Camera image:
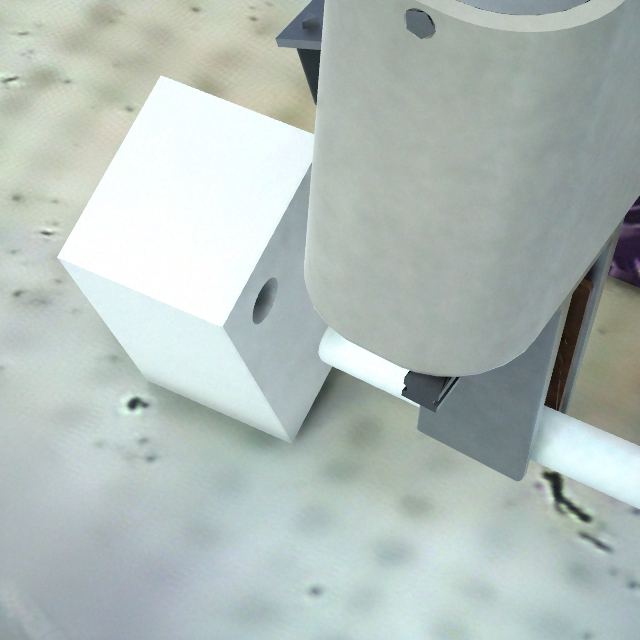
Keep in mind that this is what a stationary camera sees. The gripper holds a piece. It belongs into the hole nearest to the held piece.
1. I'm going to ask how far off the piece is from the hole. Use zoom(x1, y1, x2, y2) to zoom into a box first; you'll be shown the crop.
zoom(250, 140, 520, 410)
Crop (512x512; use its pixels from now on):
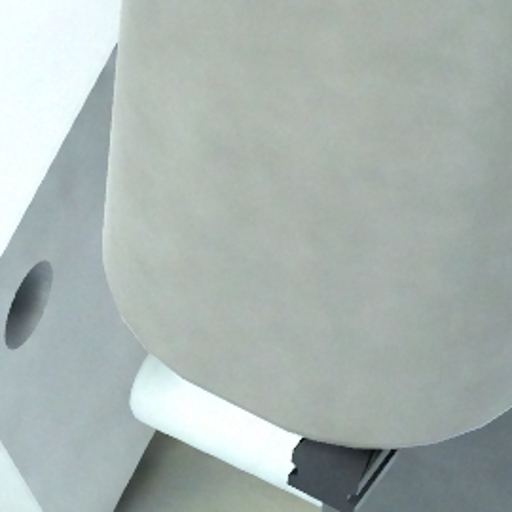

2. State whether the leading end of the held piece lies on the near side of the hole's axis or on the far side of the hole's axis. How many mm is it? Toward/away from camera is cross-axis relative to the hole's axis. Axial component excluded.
far side, 4.0 mm

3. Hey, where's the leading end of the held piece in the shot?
(145, 378)

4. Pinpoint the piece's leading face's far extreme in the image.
(157, 383)

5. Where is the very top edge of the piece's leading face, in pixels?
(160, 341)

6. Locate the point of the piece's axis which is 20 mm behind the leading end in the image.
(287, 440)

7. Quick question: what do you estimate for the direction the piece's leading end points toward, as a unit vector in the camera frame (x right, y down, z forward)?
[-0.87, -0.37, 0.33]

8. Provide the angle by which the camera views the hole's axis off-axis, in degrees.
70 degrees

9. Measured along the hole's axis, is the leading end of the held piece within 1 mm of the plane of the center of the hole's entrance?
no

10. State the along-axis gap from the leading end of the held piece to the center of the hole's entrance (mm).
16.4 mm

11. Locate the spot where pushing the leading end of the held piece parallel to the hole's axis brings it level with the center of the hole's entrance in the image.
(30, 330)

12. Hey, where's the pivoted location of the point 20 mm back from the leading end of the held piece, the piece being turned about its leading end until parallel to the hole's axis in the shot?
(288, 438)

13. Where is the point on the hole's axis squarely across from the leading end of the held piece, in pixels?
(144, 353)
